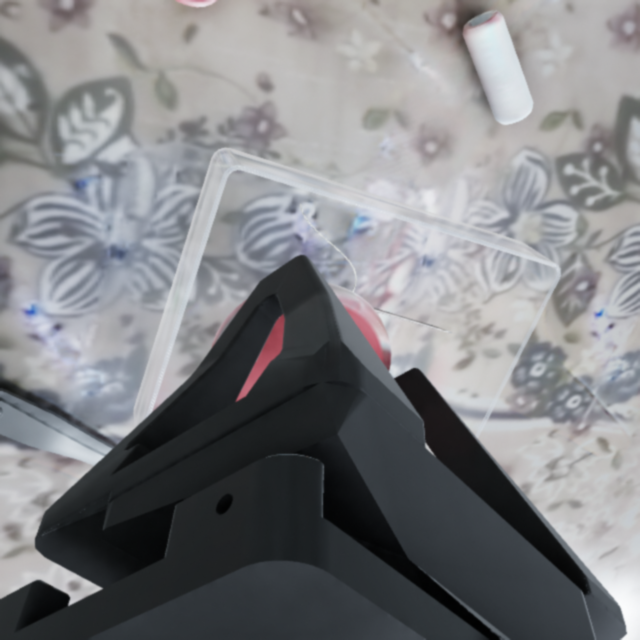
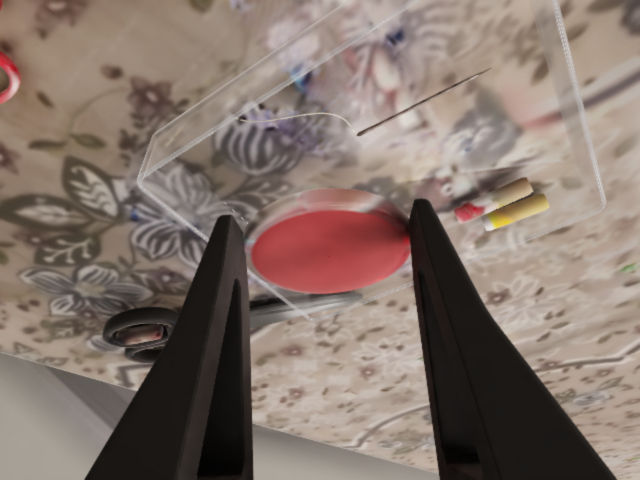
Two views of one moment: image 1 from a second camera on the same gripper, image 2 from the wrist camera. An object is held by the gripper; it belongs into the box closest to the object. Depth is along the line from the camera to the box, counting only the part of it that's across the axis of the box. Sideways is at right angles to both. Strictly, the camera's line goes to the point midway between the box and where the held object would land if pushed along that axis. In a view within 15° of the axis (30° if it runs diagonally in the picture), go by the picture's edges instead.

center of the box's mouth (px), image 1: (356, 359)
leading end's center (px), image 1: (300, 357)
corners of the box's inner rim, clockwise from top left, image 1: (230, 165), (562, 268), (445, 496), (137, 454)
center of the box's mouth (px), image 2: (383, 196)
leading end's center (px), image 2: (327, 239)
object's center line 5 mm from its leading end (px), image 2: (328, 254)
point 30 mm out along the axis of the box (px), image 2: (400, 283)
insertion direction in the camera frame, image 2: [-0.04, -0.74, 0.67]
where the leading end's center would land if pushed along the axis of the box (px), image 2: (326, 224)
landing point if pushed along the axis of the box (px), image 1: (294, 347)
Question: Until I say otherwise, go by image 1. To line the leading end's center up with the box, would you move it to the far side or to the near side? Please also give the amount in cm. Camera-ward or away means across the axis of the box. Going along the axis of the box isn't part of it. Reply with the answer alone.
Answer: far side, 1.38 cm
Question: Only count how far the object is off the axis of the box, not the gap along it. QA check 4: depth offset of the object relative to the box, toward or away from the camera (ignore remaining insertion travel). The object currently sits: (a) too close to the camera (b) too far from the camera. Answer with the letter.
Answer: a
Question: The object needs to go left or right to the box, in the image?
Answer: Right
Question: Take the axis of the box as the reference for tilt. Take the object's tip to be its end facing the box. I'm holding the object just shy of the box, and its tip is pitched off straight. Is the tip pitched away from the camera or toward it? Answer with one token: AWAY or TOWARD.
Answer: TOWARD
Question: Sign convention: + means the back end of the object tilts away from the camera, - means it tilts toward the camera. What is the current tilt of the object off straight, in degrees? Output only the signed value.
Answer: +2
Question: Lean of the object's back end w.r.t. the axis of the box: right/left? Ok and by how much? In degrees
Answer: left, 9 degrees
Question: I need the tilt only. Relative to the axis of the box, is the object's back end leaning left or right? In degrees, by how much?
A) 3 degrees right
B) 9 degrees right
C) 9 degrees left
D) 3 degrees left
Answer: C
